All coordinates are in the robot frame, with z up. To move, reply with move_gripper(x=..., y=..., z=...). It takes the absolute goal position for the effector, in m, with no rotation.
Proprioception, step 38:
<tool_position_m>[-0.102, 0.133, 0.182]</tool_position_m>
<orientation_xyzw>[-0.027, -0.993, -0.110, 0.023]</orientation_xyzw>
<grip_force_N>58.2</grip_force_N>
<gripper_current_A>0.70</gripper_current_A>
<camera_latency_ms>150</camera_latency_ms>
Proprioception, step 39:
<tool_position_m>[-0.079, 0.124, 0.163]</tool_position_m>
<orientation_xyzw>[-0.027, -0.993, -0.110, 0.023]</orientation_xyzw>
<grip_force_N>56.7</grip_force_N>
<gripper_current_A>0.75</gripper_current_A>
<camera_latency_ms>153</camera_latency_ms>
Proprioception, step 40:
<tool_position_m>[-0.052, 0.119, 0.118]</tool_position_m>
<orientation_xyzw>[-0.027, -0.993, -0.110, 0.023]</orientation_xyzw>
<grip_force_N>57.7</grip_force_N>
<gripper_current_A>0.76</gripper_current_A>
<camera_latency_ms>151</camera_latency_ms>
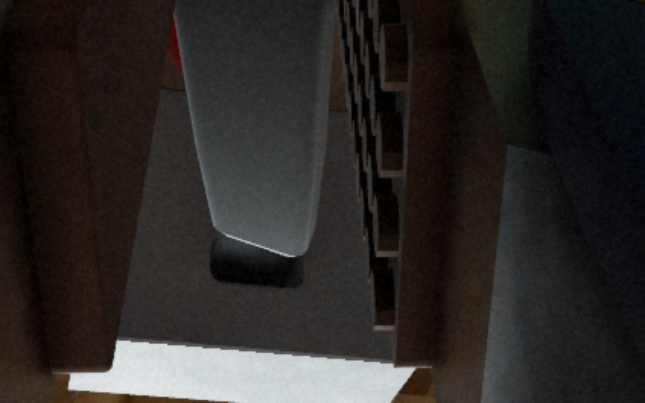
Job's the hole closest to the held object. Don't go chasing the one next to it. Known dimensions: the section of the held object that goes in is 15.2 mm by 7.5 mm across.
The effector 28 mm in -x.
move_gripper(x=-0.080, y=0.119, z=0.118)
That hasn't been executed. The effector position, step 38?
[-0.102, 0.133, 0.182]
